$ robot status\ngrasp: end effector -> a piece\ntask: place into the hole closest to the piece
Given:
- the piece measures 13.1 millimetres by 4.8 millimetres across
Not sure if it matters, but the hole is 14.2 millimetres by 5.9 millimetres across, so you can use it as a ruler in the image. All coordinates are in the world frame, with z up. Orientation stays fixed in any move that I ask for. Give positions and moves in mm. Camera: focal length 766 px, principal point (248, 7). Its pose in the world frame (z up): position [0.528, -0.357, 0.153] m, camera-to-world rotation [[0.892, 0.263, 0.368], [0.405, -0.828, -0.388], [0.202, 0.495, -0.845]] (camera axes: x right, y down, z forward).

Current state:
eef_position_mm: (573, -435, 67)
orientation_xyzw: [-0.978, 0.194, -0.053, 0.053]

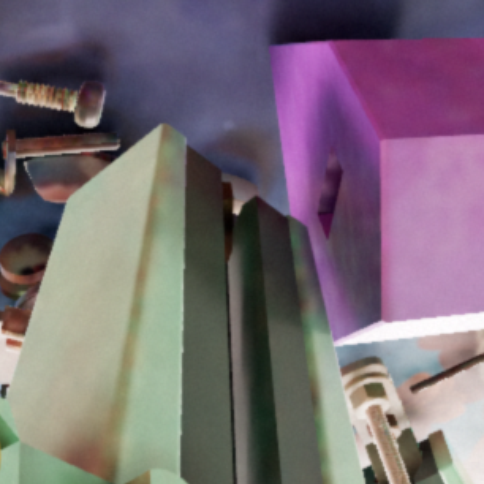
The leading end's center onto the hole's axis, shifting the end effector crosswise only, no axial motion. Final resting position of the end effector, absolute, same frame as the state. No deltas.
(570, -427, 71)
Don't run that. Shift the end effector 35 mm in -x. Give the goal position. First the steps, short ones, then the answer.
Now at (573, -435, 67)
Move by (-35, 0, 0)
x: 573 - 35 = 538
y: -435 + 0 = -435
z: 67 + 0 = 67
Final answer: (538, -435, 67)
